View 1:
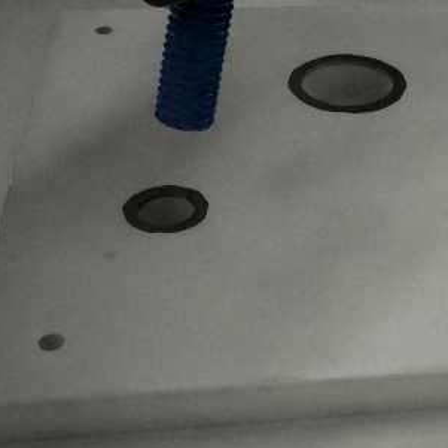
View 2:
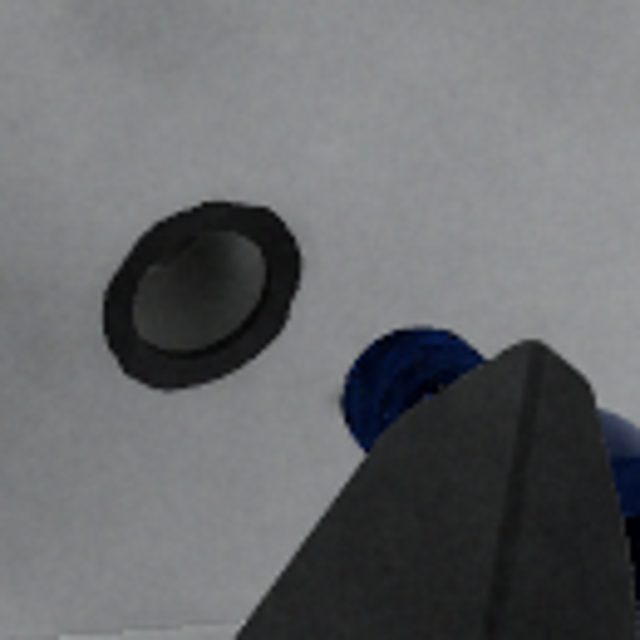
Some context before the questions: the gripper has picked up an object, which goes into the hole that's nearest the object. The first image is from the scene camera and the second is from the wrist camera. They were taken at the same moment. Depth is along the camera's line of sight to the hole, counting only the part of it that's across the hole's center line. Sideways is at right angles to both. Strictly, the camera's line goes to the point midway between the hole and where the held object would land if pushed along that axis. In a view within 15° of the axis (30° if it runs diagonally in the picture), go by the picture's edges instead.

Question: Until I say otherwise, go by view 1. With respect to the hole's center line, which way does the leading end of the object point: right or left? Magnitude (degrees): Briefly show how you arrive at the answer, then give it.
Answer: Leading end at (184, 120)
10 mm back along its center line: (194, 54)
If it were straight, that would be at (177, 56)
The difference has a component of 17.5 px right
At about 7.46 px/mm, that's 17.5 / 7.46 = 2.3 mm
Its back end leans asin(2.3 / 10) = 13° that way, so its leading end points left
So: 13° left
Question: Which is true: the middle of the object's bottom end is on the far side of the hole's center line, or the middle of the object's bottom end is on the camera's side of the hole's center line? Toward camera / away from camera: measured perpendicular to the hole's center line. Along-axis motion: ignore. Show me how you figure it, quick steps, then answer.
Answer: View 1: leading end at (184, 120), hole at (166, 208)
View 2: leading end at (411, 392), hole at (202, 296)
Let g be the gap along the axis, d the offset away from view 1's camera, and s the offset to the right in view 1
s ≈ 4.0 mm
In view 1 it looks 12.2 mm out along the axis: 0.82 g + 0.58 d - 0.01 s = 12.2
In view 2 it looks 11.2 mm out along the axis: 0.63 g - 0.47 d - 0.62 s = 11.2
Solving: g = 18.2 mm, d = -4.7 mm
So: camera's side
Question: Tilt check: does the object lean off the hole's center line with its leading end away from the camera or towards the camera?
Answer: towards
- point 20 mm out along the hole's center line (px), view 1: (152, 94)
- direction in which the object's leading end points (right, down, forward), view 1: [-0.26, 0.83, 0.49]
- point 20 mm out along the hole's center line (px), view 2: (339, 480)
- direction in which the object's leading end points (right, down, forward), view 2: [-0.37, -0.24, 0.90]
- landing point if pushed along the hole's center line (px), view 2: (281, 230)
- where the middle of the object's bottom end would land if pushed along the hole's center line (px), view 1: (194, 223)
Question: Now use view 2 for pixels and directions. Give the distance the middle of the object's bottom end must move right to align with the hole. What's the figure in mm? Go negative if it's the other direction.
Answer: -6.1
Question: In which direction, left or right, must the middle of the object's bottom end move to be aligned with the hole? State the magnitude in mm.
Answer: 6.1 mm left
